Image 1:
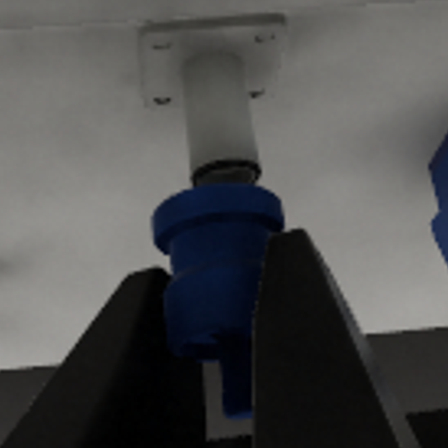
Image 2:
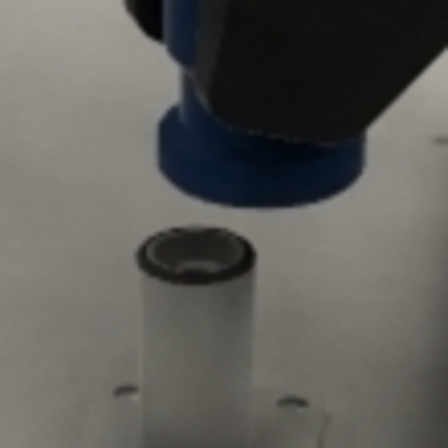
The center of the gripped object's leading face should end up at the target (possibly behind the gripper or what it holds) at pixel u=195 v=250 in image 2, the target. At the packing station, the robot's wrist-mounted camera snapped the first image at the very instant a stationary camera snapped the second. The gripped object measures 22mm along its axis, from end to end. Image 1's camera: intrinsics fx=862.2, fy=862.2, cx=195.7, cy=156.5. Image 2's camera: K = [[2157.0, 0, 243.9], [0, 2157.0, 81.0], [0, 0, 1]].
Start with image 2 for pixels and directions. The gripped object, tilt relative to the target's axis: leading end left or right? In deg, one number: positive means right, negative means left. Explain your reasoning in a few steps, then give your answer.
Leading end at (261, 168)
10 mm back along its center line: (262, 33)
If it were straight, that would be at (261, 33)
The difference has a component of 0.5 px right
At about 14.75 px/mm, that's 0.5 / 14.75 = 0.0 mm
Its rear end leans asin(0.0 / 10) = 0° that way
=> 0

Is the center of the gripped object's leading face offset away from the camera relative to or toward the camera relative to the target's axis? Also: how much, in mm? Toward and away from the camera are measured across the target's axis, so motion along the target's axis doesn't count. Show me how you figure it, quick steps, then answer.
Image 2: leading end at (261, 168), target at (195, 250)
Image 1: leading end at (216, 209), target at (226, 179)
Let g be the gap along the axis, d the offset away from image 2's camera, and s the offset to the right in image 2
s ≈ 4.5 mm
In image 2 it looks 5.7 mm out along the axis: 0.9 g + 0.44 d - 0.01 s = 5.7
In image 1 it looks -1.6 mm across the axis (right is positive): -1.0 d - 0.02 s = -1.6
Solving: g = 5.6 mm, d = 1.5 mm
=> away, 1.5 mm

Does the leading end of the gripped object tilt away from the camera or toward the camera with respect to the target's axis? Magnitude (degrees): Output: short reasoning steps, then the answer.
Leading end at (261, 168)
10 mm back along its center line: (262, 33)
If it were straight, that would be at (261, 33)
The difference has a component of 0.2 px away from the camera
At about 5.17 px/mm, that's 0.2 / 5.17 = 0.0 mm
Its rear end leans asin(0.0 / 10) = 0° that way
=> 0°
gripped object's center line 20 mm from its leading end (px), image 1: (239, 393)
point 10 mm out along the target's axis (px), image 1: (237, 259)
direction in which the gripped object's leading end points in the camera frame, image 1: [-0.10, -0.88, 0.46]
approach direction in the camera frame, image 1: [-0.11, -0.88, 0.46]
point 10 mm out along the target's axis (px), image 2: (195, 118)
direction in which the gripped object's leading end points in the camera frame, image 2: [-0.01, 0.93, 0.37]
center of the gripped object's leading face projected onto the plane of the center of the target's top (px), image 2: (260, 240)
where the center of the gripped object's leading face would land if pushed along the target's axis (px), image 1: (210, 164)

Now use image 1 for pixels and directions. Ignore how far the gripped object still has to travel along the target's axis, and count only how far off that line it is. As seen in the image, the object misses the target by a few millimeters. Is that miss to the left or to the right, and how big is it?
To the left, 1.6 mm

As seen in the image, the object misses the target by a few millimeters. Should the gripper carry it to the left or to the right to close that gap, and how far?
To the right, 1.6 mm
